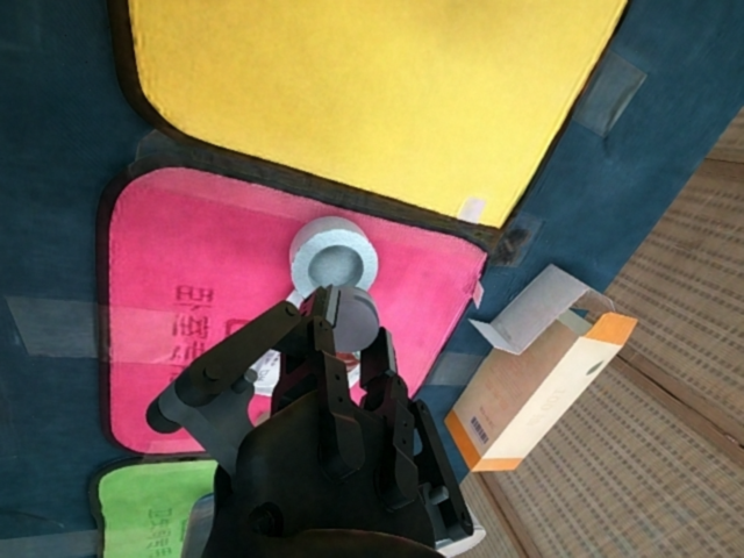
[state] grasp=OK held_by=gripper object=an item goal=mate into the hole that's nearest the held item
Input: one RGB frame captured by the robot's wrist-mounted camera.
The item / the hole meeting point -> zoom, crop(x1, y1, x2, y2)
crop(300, 230, 440, 370)
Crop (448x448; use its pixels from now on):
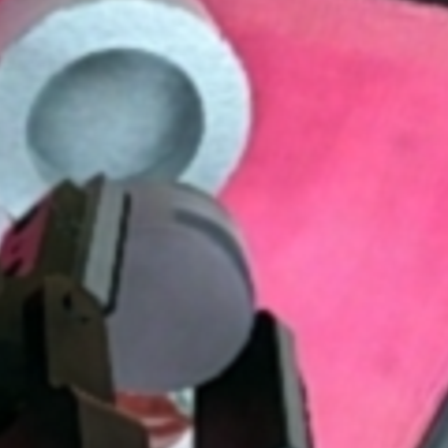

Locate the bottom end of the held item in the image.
[152, 262]

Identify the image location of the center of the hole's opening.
[117, 130]

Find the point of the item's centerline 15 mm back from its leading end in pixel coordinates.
[154, 302]

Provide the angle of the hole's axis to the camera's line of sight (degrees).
30

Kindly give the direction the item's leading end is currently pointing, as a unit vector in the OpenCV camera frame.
[-0.11, -0.41, 0.91]

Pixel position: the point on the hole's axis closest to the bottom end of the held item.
[144, 203]

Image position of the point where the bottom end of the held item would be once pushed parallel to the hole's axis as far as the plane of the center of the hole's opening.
[124, 186]

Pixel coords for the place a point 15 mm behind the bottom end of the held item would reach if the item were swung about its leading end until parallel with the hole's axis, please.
[168, 307]

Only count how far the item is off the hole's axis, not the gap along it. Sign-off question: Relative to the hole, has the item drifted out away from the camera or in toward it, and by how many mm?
Out away from the camera, 14.7 mm

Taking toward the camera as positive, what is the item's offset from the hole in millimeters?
-14.7 mm

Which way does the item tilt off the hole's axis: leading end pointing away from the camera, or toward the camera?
Away

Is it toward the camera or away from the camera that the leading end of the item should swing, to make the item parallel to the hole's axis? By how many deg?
9° toward

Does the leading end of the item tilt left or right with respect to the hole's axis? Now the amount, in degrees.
8° right
